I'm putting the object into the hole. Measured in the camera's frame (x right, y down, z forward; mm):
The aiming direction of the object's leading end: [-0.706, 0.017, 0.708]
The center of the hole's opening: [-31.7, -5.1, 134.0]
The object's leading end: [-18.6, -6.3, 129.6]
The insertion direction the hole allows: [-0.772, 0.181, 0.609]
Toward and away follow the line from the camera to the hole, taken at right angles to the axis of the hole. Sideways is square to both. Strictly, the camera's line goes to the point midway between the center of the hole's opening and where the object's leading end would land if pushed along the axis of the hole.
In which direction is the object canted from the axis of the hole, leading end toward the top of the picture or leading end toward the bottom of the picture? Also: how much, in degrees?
7° up
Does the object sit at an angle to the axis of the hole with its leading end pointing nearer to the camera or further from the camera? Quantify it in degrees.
9° further
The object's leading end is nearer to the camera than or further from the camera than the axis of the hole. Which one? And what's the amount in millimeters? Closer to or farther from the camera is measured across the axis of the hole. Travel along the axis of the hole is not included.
4 mm further
